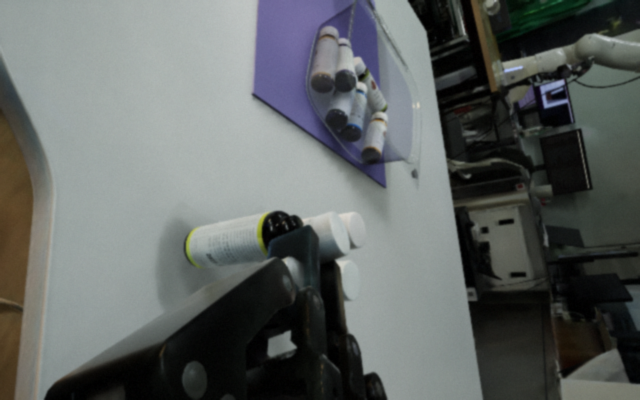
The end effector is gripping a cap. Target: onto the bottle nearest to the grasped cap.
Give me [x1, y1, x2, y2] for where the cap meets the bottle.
[280, 190, 390, 300]
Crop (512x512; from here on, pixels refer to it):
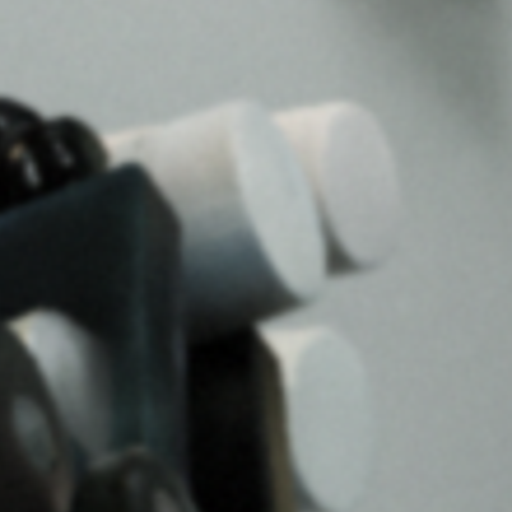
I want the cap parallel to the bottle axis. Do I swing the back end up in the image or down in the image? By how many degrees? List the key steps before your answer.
Leading end at (158, 242)
10 mm back along its center line: (248, 211)
If it were straight, that would be at (243, 229)
The difference has a component of 17.2 px up in the image
At about 10.32 px/mm, that's 17.2 / 10.32 = 1.7 mm
Its back end leans asin(1.7 / 10) = 10° that way, so its leading end points down in the image
Answer: 10° down
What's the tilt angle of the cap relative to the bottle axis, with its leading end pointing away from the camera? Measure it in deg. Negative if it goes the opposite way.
-12
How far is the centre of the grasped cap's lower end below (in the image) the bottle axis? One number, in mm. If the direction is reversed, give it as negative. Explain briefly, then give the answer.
Leading end at (158, 242), bottle at (75, 193)
Gap along the axis ≈ 8.1 mm
Pushed straight on, it lands at (93, 251)
Its miss has a component of 59.9 px down in the image
Scale that way ≈ 9.83 px/mm
Offset = 59.9 / 9.83 = 6.1 mm
Answer: 6.1
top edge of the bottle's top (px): (63, 115)
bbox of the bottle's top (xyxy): [25, 117, 121, 272]
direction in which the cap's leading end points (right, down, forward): [-0.88, 0.34, 0.33]
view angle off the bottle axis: 54°
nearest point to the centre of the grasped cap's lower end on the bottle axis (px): (140, 182)
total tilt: 15°
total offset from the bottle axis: 6.3 mm
